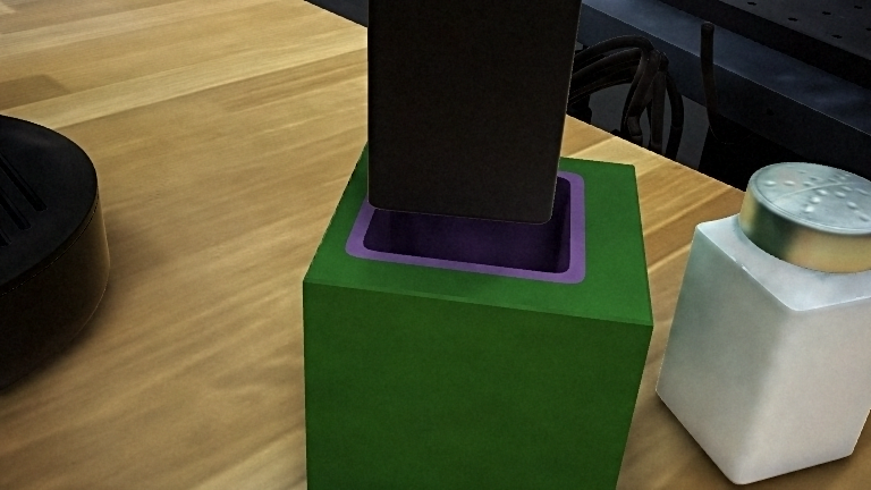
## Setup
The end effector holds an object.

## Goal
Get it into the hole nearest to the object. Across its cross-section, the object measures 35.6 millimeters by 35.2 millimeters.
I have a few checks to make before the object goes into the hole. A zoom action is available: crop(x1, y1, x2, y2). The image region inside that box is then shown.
crop(280, 0, 700, 420)
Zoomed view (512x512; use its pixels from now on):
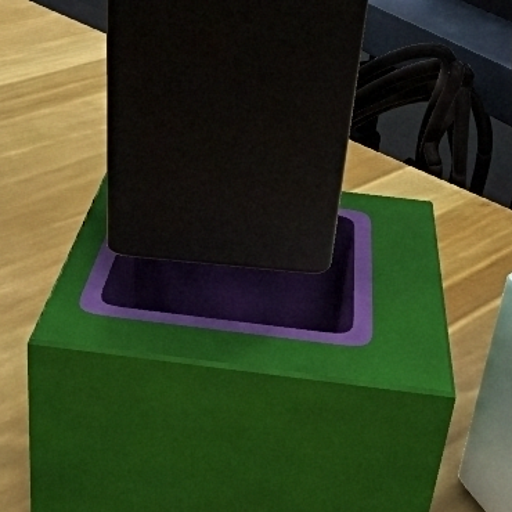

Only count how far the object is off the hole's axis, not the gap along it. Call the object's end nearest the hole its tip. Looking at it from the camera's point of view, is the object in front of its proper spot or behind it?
behind

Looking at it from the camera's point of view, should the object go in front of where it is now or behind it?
front

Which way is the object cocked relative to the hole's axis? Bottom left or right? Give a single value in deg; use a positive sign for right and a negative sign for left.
0.7

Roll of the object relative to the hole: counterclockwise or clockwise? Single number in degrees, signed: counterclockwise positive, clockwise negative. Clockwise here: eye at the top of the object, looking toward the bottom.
1.7

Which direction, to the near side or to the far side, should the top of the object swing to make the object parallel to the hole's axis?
Far side

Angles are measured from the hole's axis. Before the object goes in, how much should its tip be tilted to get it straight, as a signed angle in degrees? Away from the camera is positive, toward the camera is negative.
-3.7°

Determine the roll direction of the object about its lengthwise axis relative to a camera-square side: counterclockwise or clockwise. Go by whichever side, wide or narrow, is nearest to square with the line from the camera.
Clockwise

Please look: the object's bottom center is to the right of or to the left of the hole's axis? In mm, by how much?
Left, 2.5 mm

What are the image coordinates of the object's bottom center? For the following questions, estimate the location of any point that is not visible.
(225, 212)

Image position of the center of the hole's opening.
(236, 257)

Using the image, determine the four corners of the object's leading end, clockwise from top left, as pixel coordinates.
(136, 154), (331, 171), (330, 281), (103, 259)

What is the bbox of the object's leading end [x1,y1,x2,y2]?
[103, 154, 331, 281]

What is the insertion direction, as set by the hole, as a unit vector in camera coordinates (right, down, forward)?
[-0.06, 0.84, 0.53]

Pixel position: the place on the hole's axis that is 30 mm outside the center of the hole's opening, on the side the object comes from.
(251, 92)

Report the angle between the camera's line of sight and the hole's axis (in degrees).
60.2°

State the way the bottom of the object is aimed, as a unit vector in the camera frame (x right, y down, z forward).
[-0.04, 0.81, 0.58]

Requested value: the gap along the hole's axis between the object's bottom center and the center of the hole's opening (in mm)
7.9 mm

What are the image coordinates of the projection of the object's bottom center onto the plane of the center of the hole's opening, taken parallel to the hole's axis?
(221, 253)

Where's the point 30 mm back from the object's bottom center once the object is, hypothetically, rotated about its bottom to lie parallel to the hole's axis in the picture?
(240, 40)

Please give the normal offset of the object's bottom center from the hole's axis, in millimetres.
2.7 mm
